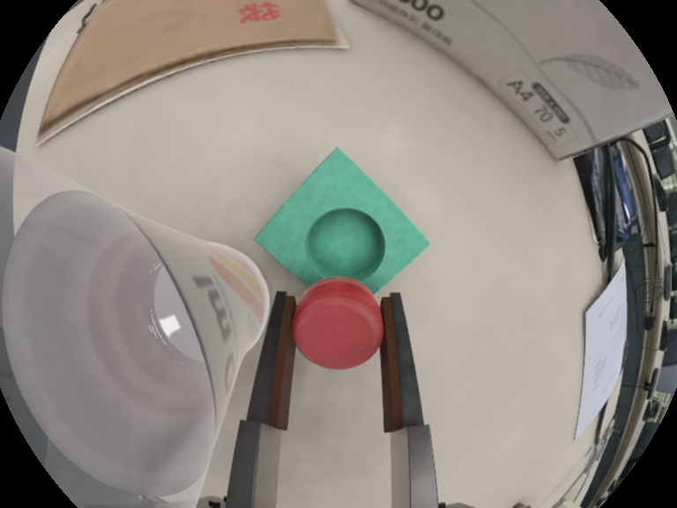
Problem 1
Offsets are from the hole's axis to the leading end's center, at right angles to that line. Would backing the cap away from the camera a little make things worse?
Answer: Yes
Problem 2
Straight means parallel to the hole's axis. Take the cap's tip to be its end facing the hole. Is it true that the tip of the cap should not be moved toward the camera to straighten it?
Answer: No
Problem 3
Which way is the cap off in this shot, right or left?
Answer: It's off to the left.
